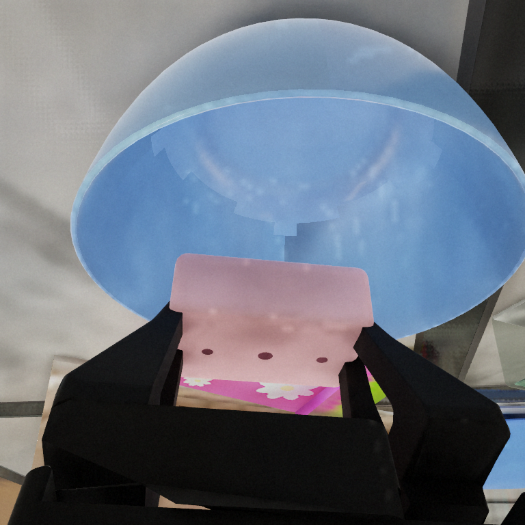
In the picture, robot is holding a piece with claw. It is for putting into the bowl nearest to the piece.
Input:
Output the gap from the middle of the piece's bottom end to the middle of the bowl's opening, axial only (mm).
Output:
3.7 mm

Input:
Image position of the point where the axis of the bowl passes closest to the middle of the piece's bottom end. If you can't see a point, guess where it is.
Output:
(298, 274)

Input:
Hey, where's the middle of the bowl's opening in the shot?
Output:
(298, 265)

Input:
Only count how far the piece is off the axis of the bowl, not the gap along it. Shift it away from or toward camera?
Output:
Toward

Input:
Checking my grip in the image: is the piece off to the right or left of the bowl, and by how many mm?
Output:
Left, 11.1 mm

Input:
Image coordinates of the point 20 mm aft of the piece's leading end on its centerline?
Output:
(265, 344)

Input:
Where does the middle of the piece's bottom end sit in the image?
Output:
(266, 294)

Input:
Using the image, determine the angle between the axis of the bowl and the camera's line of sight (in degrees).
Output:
58°

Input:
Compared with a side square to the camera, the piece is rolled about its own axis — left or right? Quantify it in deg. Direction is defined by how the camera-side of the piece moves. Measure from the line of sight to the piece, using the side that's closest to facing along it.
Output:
right, 7°

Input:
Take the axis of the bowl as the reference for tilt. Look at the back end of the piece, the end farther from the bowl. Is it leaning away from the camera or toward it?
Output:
Toward it

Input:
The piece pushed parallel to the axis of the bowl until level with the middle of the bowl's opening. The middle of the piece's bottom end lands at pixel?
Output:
(266, 285)

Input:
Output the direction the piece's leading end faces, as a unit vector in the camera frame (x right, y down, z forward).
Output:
[0.01, -0.79, 0.62]
